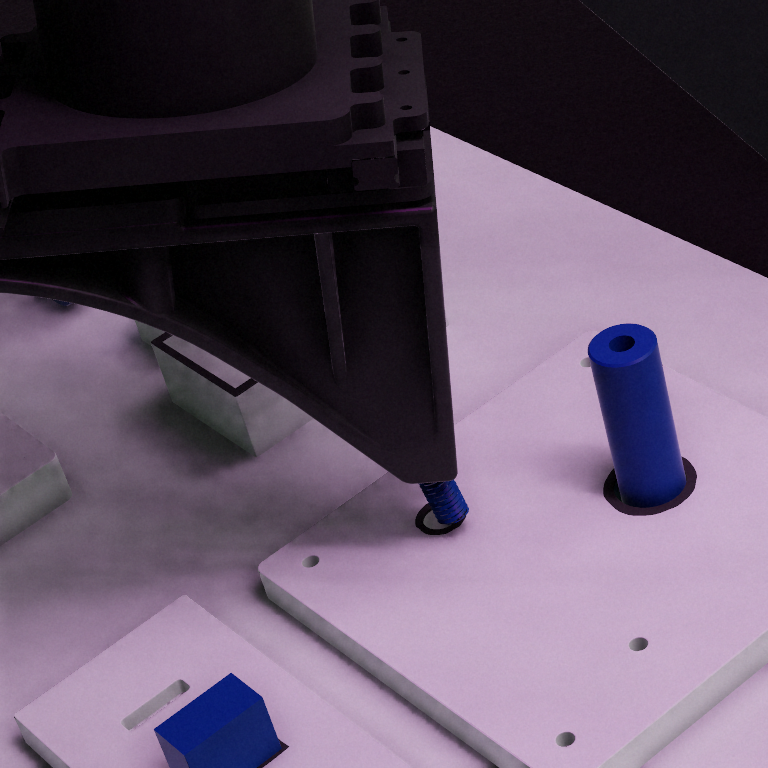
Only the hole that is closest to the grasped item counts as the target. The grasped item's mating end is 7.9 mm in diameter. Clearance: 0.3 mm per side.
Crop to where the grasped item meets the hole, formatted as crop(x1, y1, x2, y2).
crop(400, 470, 530, 600)
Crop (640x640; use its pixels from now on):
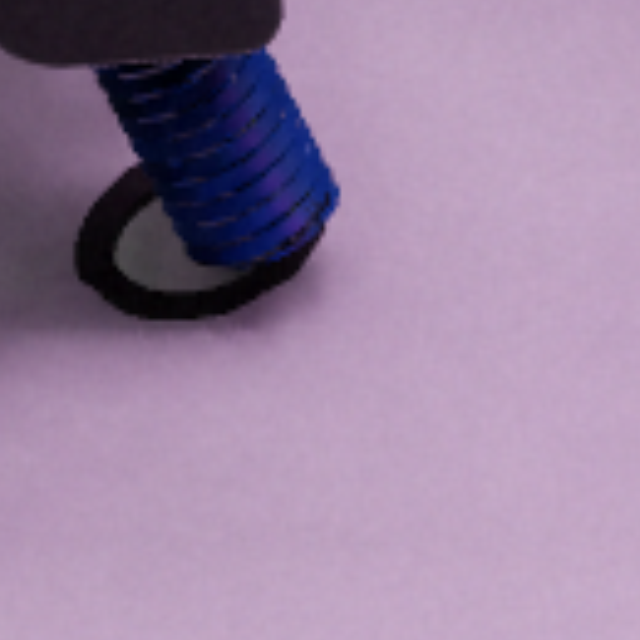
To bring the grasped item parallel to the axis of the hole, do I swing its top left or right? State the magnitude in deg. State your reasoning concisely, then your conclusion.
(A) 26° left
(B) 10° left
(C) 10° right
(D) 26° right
Lower end at x=264, y=223
10 mm back along its center line: x=179, y=57
If it were straight, that would be at x=218, y=64
The difference has a component of 36.1 px left
At about 21.39 px/mm, that's 36.1 / 21.39 = 1.7 mm
Its top leans asin(1.7 / 10) = 10° that way, so its lower end points right
Answer: C
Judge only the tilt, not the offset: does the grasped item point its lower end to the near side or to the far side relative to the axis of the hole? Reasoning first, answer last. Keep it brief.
Lower end at x=264, y=223
10 mm back along its center line: x=179, y=57
If it were straight, that would be at x=218, y=64
The difference has a component of 22.5 px to the far side
At about 13.44 px/mm, that's 22.5 / 13.44 = 1.7 mm
Its top leans asin(1.7 / 10) = 10° that way, so its lower end points to the near side
Answer: Near side
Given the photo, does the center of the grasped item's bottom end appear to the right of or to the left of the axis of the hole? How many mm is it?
Right, 3.0 mm
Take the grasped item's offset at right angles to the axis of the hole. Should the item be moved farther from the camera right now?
Yes
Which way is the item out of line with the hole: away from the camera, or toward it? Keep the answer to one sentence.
It is out of line toward the camera.
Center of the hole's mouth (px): x=200, y=230
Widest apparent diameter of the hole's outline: 182 px
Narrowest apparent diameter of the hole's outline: 115 px
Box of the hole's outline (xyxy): [111, 169, 289, 292]
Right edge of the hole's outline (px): x=288, y=204
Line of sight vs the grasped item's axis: 61°
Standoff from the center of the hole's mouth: 4.0 mm
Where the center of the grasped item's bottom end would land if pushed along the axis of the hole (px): x=282, y=285
